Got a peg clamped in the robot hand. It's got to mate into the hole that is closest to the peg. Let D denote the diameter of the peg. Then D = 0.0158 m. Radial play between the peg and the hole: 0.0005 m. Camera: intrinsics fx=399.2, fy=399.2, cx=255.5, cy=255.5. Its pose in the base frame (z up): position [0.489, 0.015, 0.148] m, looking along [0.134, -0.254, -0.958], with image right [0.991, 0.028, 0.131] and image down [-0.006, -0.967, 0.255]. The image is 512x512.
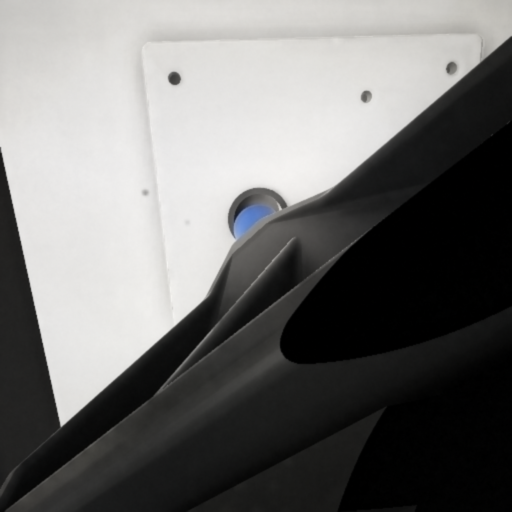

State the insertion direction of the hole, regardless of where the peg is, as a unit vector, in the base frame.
[0.00, 0.00, -1.00]

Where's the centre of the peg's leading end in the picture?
(257, 227)

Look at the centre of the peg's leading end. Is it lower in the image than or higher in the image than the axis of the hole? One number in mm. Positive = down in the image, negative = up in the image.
2

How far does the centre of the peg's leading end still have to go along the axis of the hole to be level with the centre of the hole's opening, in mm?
Hard to tell from nearly end-on: about 2 to 17 mm. A side view would settle it.

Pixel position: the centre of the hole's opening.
(259, 219)

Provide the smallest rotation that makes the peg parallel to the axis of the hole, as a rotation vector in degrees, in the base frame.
[-6, -3, 0]

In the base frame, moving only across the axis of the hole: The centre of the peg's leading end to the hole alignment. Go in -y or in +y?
+y

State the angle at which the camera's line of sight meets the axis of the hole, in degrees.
12

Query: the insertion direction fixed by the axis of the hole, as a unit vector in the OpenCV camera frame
[-0.13, -0.26, 0.96]

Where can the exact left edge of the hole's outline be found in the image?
(233, 219)

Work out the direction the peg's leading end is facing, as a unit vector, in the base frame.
[-0.05, 0.10, -0.99]

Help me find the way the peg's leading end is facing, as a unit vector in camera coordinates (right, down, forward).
[-0.17, -0.35, 0.92]

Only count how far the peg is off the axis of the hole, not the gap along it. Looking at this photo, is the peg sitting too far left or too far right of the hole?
It's sitting too far left.

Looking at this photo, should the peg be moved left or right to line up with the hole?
It should be moved right.

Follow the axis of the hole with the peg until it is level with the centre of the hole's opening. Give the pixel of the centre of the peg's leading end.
(255, 224)

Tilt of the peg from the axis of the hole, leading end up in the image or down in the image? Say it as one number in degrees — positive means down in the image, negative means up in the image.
-6
